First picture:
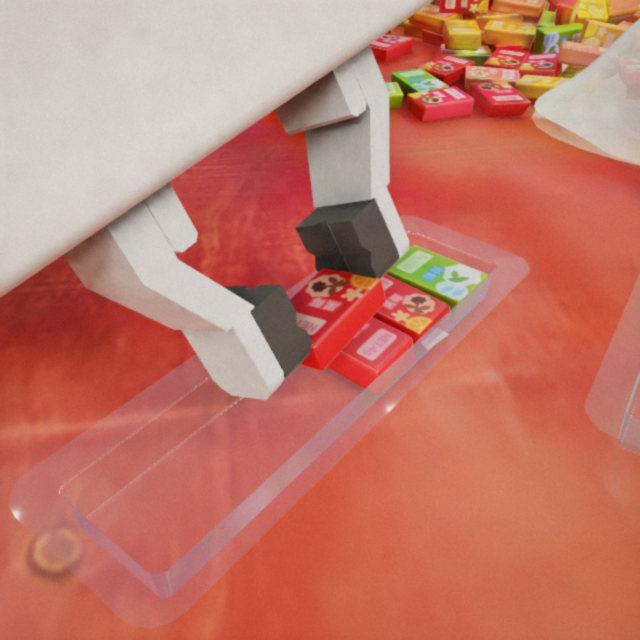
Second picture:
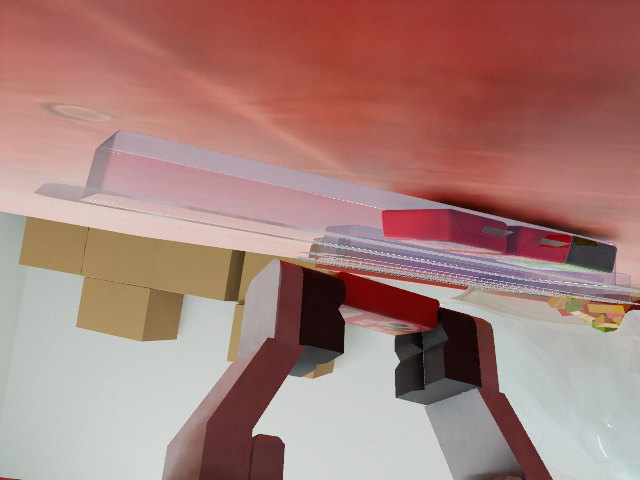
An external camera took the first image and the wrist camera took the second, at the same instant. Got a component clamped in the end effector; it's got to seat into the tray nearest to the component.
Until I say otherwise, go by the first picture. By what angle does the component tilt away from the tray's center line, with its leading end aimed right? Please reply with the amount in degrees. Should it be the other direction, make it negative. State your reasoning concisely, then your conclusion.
Leading end at (327, 328)
10 mm back along its center line: (316, 292)
If it were straight, that would be at (328, 292)
The difference has a component of 12.0 px left
At about 4.66 px/mm, that's 12.0 / 4.66 = 2.6 mm
Its rear end leans asin(2.6 / 10) = 15° that way, so its leading end points right
So: 15
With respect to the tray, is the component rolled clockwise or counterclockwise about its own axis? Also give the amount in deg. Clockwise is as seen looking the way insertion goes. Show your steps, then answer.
Across its leading end, its midline runs from (292, 364) to (358, 295)
Matched to the tray, that would run from (291, 363) to (360, 295)
So it's rolled about 2° counterclockwise
So: Counterclockwise, 2°
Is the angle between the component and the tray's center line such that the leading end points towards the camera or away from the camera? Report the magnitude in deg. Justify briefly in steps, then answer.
Leading end at (327, 328)
10 mm back along its center line: (316, 292)
If it were straight, that would be at (328, 292)
The difference has a component of 1.0 px away from the camera
At about 2.78 px/mm, that's 1.0 / 2.78 = 0.4 mm
Its rear end leans asin(0.4 / 10) = 2° that way, so its leading end points towards the camera
So: Towards, 2°
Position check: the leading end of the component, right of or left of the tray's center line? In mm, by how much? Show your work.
Leading end at (327, 328), tray at (318, 356)
Gap along the axis ≈ 9.0 mm
Pushed straight in, it lands at (326, 358)
Its miss has a component of 7.9 px right
Scale that way ≈ 4.32 px/mm
Offset = 7.9 / 4.32 = 1.8 mm
So: Right, 1.8 mm
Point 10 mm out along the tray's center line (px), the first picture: (319, 323)
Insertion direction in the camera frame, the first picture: [-0.01, 0.78, 0.63]
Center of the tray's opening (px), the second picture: (379, 249)
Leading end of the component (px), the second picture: (372, 290)
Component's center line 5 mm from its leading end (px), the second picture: (369, 312)
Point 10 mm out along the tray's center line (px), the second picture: (373, 295)
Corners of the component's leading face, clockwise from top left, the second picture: (305, 281), (341, 269), (442, 299), (398, 308)
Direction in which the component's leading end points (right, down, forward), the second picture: [0.16, -0.94, 0.31]
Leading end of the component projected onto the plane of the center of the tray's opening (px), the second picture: (378, 249)
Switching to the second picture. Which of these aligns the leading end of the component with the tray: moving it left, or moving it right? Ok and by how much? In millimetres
Right, 0.2 mm
